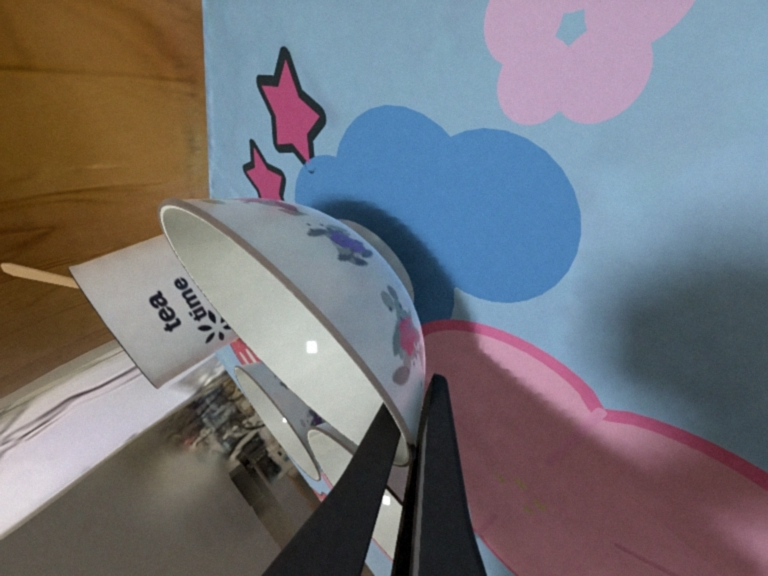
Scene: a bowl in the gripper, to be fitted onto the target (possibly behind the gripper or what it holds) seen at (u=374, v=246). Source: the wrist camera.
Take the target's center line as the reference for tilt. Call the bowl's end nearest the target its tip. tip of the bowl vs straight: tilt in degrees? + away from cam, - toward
-3°
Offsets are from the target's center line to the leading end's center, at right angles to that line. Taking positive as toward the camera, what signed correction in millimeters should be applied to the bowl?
+4 mm
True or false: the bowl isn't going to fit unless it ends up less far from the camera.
True
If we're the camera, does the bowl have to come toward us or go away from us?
toward us
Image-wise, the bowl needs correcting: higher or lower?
Higher
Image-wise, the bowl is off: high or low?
Low
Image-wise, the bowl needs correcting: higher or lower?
Higher
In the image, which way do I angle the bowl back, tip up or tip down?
Tip down
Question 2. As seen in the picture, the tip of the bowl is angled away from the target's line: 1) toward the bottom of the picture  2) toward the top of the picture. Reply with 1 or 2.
2
